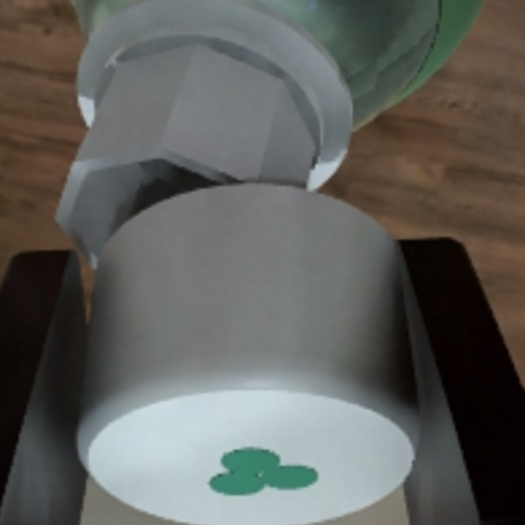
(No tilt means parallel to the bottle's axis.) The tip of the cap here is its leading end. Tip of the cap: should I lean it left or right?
Right.
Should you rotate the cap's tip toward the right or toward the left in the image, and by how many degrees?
Toward the right, 12°
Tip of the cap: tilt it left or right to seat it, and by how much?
Right by 12°
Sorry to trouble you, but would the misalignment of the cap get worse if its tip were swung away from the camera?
Yes
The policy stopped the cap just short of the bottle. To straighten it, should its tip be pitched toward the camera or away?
Its tip should be pitched toward the camera.
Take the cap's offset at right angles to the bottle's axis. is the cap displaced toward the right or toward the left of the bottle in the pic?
toward the right
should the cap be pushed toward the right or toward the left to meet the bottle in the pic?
toward the left
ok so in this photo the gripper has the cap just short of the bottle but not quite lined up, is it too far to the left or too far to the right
too far to the right
